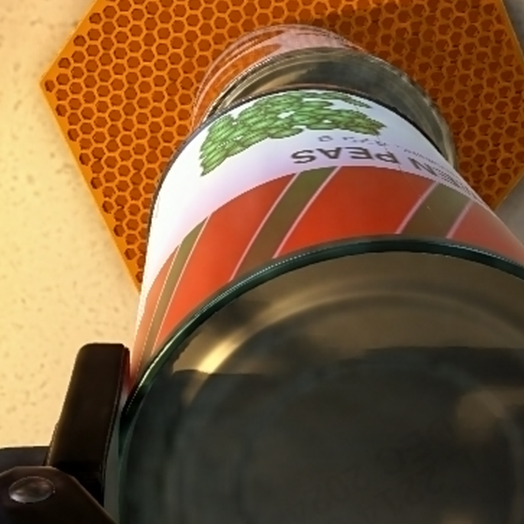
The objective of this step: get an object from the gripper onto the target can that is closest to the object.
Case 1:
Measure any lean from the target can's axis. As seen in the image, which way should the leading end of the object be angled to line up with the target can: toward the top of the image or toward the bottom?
bottom
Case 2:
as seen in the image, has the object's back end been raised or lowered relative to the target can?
it's been lowered.
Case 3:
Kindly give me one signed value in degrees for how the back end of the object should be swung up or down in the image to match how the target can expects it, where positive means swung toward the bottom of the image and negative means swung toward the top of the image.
-4°
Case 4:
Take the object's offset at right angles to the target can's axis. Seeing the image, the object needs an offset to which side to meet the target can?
The right
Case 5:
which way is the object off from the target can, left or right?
left
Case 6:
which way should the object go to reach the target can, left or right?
right
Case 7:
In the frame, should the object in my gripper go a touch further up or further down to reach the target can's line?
up
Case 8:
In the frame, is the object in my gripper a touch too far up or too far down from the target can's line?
down
